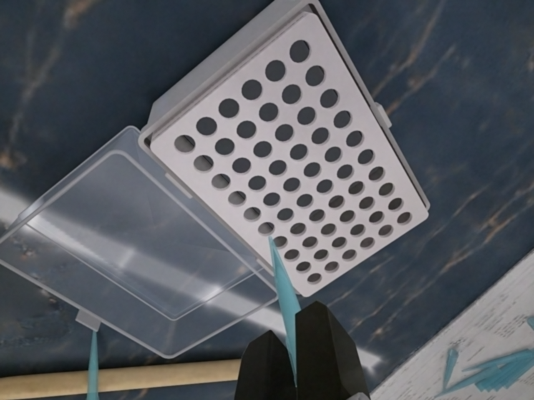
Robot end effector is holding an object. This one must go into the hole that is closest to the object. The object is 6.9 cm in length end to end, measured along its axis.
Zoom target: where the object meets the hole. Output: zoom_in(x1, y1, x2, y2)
zoom_in(210, 200, 310, 300)
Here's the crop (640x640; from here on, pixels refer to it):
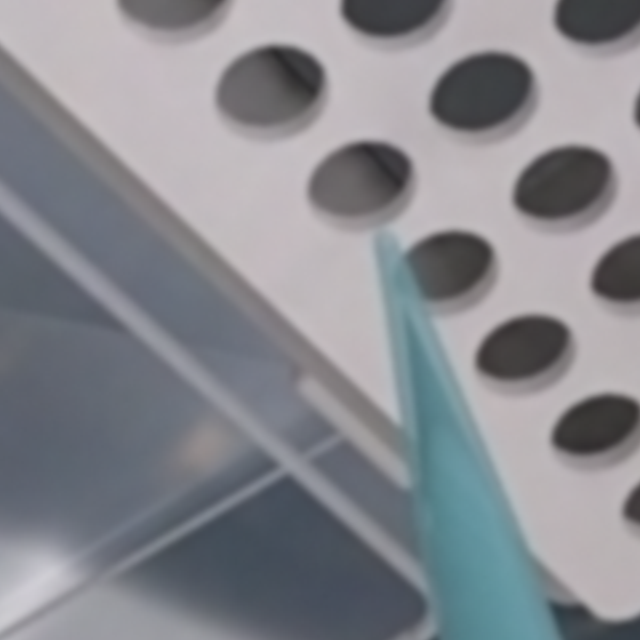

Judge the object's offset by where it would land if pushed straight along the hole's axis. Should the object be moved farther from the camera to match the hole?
No

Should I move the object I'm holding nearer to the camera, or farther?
I should move it nearer.

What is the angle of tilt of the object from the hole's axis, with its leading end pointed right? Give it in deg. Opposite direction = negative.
+1

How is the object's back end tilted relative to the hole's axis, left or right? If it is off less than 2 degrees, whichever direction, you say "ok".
ok
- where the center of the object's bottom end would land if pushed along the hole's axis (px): (373,206)
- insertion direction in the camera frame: [-0.19, -0.50, 0.84]
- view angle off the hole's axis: 37 degrees
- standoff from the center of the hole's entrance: 3.8 mm
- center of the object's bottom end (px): (384,238)
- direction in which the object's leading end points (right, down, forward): [-0.16, -0.51, 0.85]
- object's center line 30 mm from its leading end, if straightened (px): (486,544)
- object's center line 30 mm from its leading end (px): (473,546)
